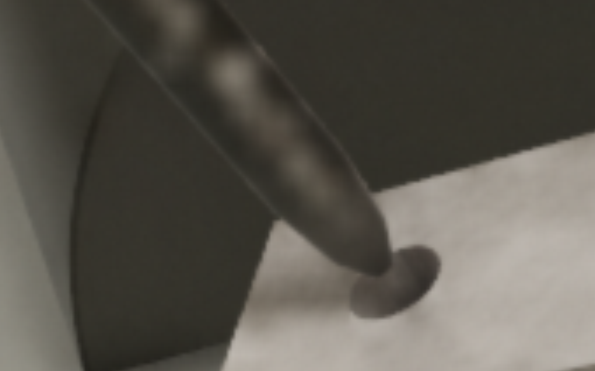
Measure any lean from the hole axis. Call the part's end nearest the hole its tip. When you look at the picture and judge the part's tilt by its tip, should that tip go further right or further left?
The tip should go further left.
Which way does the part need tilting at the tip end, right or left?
Left
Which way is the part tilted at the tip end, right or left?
Right
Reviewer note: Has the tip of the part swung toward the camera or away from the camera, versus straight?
The tip has swung 6° toward the camera.
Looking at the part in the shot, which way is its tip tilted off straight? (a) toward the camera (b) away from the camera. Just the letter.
a
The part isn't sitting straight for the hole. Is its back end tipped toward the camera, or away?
Away
